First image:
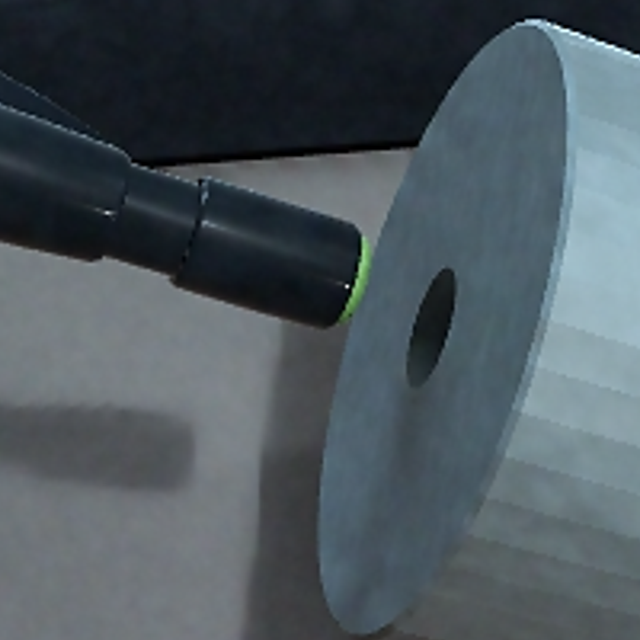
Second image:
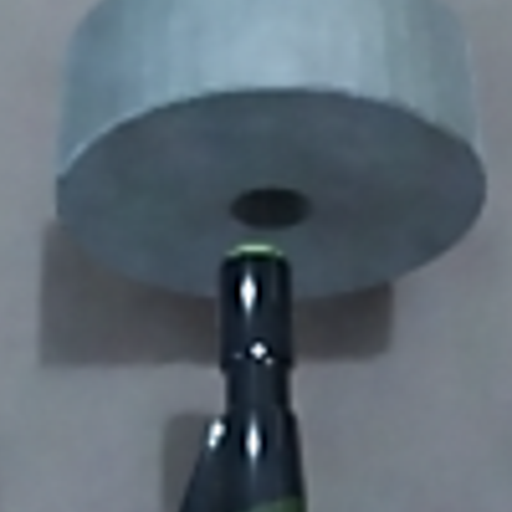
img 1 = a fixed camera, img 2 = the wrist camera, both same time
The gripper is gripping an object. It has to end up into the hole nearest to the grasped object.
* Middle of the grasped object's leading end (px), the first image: x=360, y=283
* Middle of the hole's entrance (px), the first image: x=430, y=328
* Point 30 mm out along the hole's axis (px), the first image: x=98, y=227
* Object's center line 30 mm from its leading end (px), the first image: x=21, y=180
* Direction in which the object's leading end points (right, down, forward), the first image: [0.90, 0.25, 0.36]
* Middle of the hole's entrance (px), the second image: x=271, y=209
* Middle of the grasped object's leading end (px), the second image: x=254, y=255
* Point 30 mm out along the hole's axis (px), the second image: x=277, y=423
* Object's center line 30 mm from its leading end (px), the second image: x=259, y=477
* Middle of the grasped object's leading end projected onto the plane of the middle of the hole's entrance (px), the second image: x=253, y=209
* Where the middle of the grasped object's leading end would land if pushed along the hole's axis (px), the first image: x=433, y=306
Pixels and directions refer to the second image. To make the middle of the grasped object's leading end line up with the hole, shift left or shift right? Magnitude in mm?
Right, 2.3 mm
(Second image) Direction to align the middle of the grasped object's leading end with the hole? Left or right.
Right
